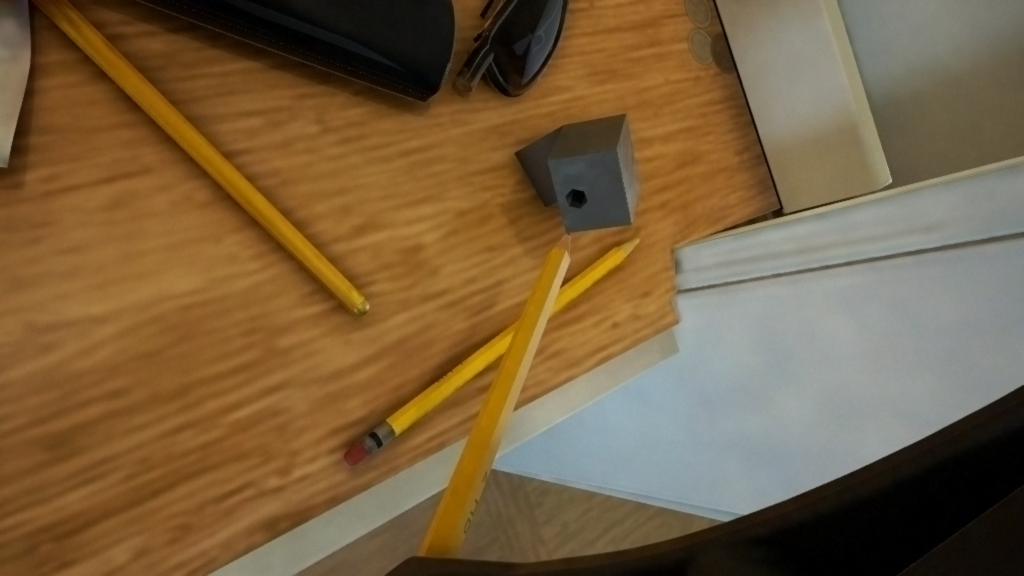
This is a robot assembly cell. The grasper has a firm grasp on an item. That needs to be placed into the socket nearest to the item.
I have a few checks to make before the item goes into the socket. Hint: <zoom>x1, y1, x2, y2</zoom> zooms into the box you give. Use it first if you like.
<zoom>530, 150, 640, 260</zoom>
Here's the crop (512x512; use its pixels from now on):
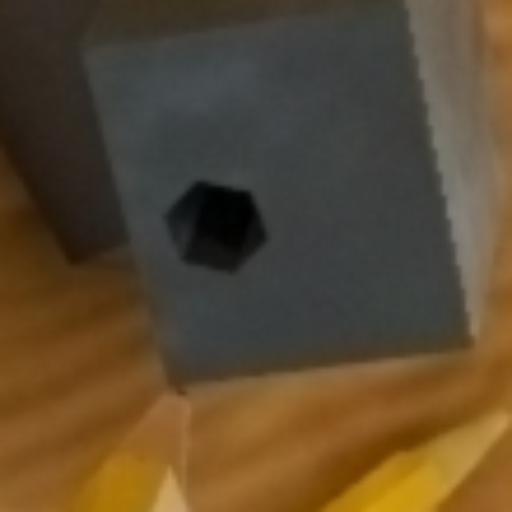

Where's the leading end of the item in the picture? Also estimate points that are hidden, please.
[179, 391]

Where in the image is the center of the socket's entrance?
[215, 227]

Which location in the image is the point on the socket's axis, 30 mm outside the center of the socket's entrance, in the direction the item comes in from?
[150, 413]

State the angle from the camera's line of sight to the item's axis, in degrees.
34°

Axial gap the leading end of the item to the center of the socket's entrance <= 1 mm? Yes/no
no

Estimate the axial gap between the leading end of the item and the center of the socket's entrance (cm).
2.6 cm

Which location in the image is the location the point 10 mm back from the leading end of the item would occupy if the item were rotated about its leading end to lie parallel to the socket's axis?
[156, 460]

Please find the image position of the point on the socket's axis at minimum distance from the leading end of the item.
[160, 385]
